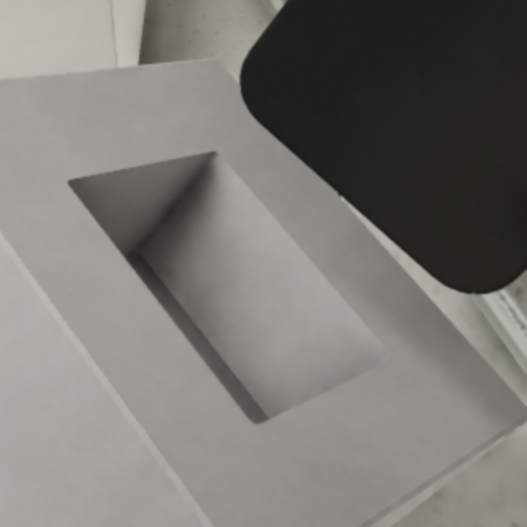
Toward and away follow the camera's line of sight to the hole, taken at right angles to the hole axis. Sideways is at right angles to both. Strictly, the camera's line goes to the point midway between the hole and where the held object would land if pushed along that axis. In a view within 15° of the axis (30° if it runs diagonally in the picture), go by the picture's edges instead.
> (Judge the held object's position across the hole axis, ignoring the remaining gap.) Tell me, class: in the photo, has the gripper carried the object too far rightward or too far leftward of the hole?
It has carried it too far rightward.
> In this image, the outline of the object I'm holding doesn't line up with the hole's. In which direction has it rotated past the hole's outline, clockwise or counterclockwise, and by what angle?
Counterclockwise, 14°.
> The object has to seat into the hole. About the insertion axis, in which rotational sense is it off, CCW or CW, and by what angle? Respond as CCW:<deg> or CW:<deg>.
CCW:14
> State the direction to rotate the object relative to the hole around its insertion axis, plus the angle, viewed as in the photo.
clockwise, 14°
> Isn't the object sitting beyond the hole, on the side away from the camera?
No
